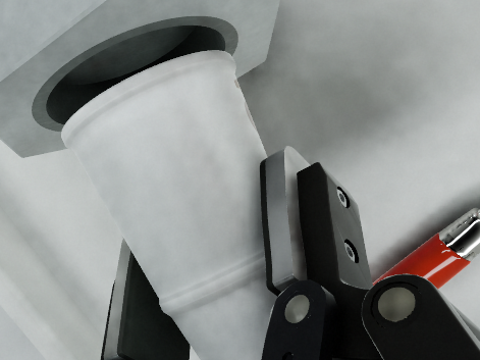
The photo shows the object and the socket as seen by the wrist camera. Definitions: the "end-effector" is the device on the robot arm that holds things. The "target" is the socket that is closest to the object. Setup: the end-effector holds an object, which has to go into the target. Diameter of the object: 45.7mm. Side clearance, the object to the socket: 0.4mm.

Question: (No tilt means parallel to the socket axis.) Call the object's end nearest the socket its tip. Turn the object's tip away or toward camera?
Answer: away
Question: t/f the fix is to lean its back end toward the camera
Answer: true
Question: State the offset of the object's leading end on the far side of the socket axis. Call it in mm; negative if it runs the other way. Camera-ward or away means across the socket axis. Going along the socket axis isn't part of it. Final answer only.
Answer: 0.9
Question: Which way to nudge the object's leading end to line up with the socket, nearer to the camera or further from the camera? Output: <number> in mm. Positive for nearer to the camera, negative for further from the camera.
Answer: 0.9
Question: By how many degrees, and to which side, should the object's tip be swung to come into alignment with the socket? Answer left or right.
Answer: 3 degrees, right
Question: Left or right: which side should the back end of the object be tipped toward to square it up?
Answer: Left
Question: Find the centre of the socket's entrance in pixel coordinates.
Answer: (138, 80)
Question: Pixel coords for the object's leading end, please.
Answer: (147, 98)
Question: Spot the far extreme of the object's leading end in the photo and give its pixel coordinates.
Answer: (155, 117)
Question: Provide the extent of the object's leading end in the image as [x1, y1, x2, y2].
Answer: [60, 49, 231, 141]
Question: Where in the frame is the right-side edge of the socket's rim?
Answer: (225, 44)
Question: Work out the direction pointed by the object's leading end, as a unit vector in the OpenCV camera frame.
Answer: [-0.43, -0.90, 0.09]
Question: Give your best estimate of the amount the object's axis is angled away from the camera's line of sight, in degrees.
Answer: 75
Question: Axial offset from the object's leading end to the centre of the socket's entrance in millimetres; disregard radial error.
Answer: 4.8 mm
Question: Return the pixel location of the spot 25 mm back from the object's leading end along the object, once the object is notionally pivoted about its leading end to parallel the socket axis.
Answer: (186, 190)
